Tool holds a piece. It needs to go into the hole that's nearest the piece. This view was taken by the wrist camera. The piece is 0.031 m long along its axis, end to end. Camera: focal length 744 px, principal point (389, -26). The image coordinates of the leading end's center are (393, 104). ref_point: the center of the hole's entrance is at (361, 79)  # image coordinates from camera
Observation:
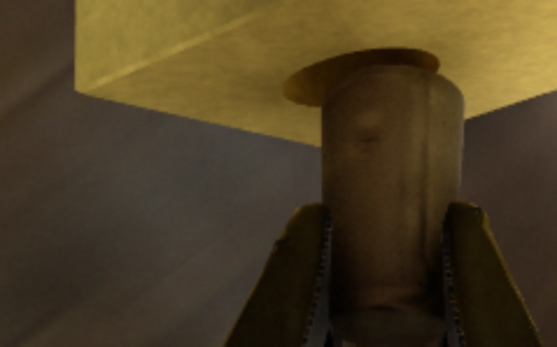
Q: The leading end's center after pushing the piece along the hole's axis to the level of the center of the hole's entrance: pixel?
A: (387, 75)
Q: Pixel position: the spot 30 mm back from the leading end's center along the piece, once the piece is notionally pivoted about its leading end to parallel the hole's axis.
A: (435, 328)
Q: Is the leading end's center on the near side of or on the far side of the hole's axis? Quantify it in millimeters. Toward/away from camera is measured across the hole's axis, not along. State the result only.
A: far side, 0.3 mm
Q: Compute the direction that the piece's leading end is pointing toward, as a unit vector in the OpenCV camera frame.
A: [0.02, -0.75, 0.66]
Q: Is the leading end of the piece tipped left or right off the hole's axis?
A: right
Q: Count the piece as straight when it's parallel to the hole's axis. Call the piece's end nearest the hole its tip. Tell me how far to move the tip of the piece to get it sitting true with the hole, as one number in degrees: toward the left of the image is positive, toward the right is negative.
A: 11°
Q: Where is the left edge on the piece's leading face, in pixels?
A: (321, 105)
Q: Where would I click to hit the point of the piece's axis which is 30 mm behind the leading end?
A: (388, 322)
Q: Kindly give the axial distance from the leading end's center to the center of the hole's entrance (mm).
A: 4.4 mm
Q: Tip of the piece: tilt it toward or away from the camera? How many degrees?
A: Toward, 15°
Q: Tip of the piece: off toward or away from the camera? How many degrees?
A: Away, 15°
